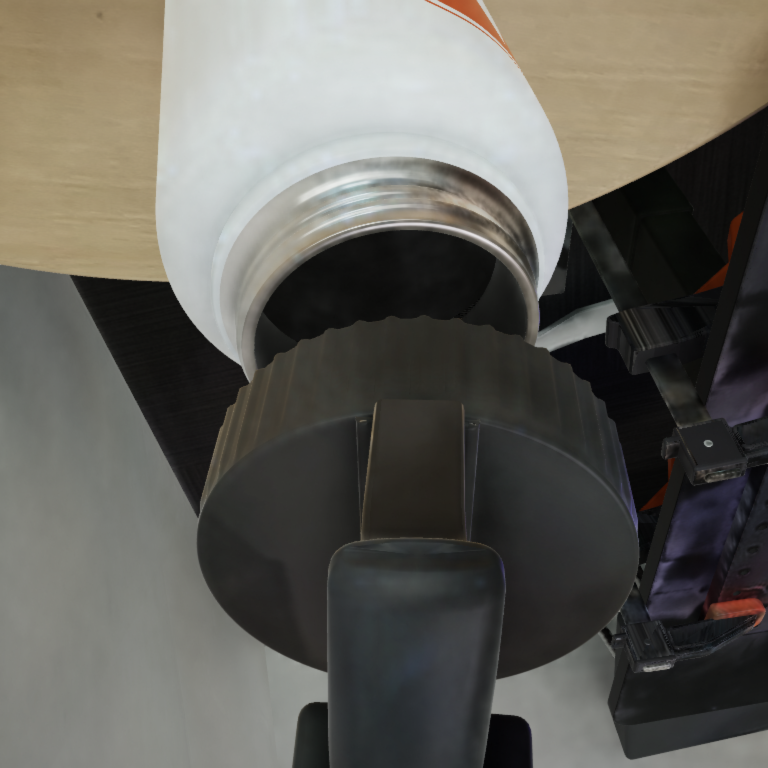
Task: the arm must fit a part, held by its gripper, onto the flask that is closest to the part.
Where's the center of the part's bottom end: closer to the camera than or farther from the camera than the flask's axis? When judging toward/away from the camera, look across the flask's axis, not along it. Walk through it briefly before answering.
Leading end at (417, 473), flask at (393, 346)
Gap along the axis ≈ 29.9 mm
Pushed straight on, it lands at (390, 355)
Its miss has a component of 8.2 px farther from the camera
Scale that way ≈ 3.76 px/mm
Offset = 8.2 / 3.76 = 2.2 mm
So: Farther
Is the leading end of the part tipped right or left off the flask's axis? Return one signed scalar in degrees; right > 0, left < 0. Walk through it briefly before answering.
Leading end at (417, 473)
50 mm back along its center line: (409, 756)
If it were straight, that would be at (482, 762)
The difference has a component of 68.5 px left
At about 7.62 px/mm, that's 68.5 / 7.62 = 9.0 mm
Its tail end leans asin(9.0 / 50) = 10° that way, so its leading end points right
So: 10
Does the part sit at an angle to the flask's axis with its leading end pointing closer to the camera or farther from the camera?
Farther
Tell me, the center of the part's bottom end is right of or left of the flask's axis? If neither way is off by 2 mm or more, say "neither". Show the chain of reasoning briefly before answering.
Leading end at (417, 473), flask at (393, 346)
Gap along the axis ≈ 29.9 mm
Pushed straight on, it lands at (390, 355)
Its miss has a component of 4.7 px left
Scale that way ≈ 5.19 px/mm
Offset = 4.7 / 5.19 = 0.9 mm
So: neither
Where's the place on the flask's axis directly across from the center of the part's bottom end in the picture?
(420, 464)
